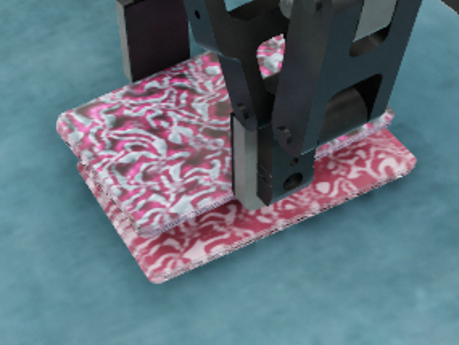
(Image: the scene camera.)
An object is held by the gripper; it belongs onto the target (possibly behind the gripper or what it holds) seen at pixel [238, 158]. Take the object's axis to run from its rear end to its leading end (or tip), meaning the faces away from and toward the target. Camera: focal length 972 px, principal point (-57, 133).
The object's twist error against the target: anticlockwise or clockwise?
The twist error is anticlockwise.

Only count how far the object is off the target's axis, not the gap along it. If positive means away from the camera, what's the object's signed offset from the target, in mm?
+6.2 mm

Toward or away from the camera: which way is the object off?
Away from the camera

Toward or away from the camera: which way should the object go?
Toward the camera

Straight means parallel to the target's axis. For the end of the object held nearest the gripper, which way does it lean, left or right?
right

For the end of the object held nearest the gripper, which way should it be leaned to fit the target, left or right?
left

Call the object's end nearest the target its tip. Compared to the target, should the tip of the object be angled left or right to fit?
Right.

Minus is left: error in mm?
-6.2 mm

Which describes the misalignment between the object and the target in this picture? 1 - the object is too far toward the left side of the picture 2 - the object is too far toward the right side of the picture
1

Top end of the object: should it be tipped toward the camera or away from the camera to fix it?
toward

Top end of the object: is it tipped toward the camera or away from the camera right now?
away

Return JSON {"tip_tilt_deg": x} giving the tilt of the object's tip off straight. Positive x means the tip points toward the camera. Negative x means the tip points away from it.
{"tip_tilt_deg": 1.6}
